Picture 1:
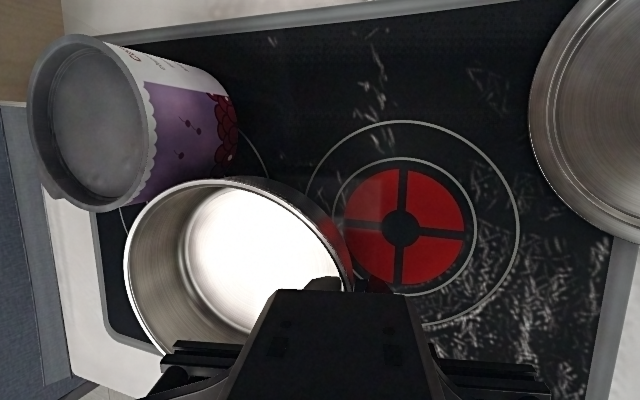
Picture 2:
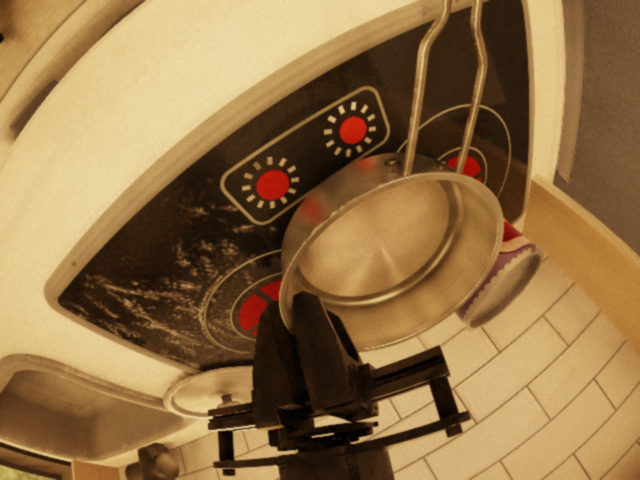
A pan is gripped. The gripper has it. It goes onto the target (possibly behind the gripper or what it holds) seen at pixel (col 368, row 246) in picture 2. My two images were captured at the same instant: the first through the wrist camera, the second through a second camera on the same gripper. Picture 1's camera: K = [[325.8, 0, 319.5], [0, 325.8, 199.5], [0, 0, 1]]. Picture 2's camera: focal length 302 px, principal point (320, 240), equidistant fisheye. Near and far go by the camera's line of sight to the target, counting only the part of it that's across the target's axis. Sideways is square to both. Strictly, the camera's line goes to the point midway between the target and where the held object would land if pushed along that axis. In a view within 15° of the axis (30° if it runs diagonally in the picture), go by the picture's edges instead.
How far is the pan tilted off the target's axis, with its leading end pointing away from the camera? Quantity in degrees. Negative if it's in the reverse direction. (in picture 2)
7

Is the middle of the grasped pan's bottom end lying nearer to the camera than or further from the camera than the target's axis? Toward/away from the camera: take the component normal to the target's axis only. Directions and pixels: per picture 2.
nearer

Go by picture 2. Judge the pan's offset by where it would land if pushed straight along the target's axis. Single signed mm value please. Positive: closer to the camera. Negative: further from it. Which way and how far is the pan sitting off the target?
16.1
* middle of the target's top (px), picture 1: (279, 226)
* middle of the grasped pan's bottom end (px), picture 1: (260, 266)
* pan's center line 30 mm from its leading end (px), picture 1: (229, 302)
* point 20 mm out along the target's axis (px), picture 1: (258, 237)
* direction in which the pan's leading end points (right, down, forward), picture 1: [0.23, -0.29, 0.93]
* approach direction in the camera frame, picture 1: [0.35, -0.18, 0.92]
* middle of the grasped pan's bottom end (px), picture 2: (377, 239)
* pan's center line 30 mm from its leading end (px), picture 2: (405, 286)
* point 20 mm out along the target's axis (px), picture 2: (388, 272)
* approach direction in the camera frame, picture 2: [-0.38, -0.61, 0.69]
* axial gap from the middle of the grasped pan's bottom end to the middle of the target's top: 12.5 mm
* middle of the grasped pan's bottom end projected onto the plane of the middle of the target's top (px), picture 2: (364, 223)
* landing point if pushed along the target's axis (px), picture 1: (273, 257)

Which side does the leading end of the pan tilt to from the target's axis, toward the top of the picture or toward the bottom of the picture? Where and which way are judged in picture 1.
up

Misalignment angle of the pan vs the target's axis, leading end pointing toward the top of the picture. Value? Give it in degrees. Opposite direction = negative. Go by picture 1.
9
